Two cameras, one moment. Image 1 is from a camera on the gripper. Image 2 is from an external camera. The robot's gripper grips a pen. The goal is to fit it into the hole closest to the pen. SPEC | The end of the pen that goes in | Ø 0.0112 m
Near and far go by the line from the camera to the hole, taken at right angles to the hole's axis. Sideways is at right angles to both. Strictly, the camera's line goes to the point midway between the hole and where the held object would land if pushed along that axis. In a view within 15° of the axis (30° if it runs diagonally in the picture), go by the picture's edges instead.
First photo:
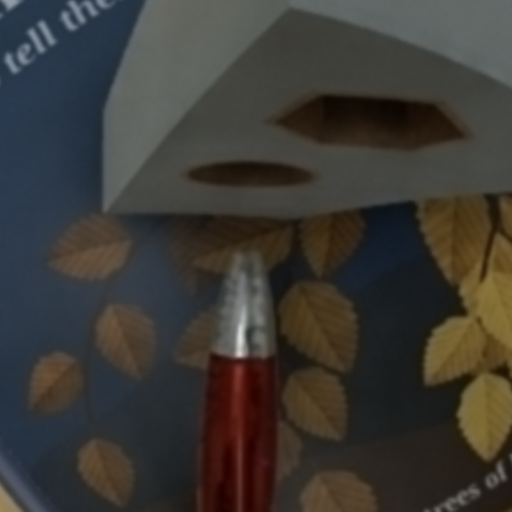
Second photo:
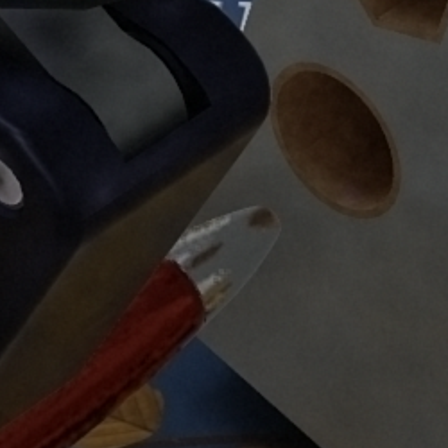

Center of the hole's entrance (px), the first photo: (250, 175)
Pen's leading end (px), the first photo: (247, 251)
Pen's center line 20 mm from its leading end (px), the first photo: (241, 382)
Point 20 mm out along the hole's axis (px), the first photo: (248, 318)
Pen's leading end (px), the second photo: (269, 219)
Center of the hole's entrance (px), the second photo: (334, 140)
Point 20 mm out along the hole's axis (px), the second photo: (208, 226)
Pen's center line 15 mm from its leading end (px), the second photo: (172, 292)
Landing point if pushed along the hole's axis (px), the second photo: (334, 174)
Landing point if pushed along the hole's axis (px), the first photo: (247, 181)

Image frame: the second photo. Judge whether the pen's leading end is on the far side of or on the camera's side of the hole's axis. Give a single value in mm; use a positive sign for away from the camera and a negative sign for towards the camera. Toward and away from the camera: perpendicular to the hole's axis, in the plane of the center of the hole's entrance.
3.5

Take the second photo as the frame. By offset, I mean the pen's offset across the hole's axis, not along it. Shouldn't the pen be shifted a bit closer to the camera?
Yes

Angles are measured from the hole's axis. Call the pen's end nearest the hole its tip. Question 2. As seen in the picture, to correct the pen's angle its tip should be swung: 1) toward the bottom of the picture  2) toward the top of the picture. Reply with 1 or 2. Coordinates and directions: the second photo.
1

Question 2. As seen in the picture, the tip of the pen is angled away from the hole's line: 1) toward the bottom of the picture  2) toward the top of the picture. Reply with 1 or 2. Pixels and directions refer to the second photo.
2

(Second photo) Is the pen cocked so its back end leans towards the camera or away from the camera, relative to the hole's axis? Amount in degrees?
4° away

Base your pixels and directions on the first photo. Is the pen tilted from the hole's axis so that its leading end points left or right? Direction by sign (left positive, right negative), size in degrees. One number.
-2

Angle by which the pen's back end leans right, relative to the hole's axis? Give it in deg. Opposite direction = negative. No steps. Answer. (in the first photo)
-2

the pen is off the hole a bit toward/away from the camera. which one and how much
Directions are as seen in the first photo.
away, 4.6 mm

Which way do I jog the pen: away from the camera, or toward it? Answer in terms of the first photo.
toward
